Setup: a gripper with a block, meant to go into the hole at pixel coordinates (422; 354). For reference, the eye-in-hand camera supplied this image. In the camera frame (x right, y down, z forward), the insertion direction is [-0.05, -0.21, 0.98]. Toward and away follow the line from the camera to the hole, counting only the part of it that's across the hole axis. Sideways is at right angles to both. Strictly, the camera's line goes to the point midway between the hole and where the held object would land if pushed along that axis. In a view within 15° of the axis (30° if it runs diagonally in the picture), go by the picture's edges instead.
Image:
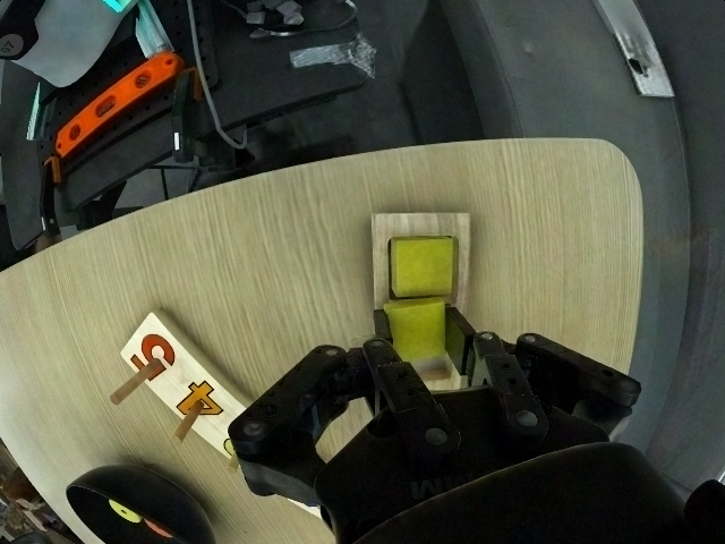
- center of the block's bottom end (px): x=413, y=326
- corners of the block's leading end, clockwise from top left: x=383, y=303, x=439, y=295, x=441, y=347, x=388, y=355
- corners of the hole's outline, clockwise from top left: x=389, y=327, x=456, y=322, x=451, y=378, x=389, y=384
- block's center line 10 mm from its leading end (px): x=417, y=333
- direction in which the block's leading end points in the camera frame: [-0.03, -0.21, 0.98]
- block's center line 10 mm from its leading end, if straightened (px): x=417, y=333
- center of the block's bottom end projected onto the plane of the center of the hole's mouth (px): x=412, y=323
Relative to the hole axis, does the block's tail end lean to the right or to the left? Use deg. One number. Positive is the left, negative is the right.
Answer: 1
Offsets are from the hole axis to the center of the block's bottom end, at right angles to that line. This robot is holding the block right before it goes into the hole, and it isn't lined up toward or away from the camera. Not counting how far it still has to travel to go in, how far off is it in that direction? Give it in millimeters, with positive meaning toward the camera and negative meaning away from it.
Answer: +21.5 mm
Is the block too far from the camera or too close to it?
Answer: Too close to the camera, by 21.5 mm.
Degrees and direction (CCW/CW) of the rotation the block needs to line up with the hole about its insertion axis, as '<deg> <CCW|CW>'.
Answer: 5 CW
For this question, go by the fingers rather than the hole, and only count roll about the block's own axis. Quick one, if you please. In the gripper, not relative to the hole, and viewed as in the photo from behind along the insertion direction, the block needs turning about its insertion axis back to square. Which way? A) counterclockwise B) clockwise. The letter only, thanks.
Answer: B
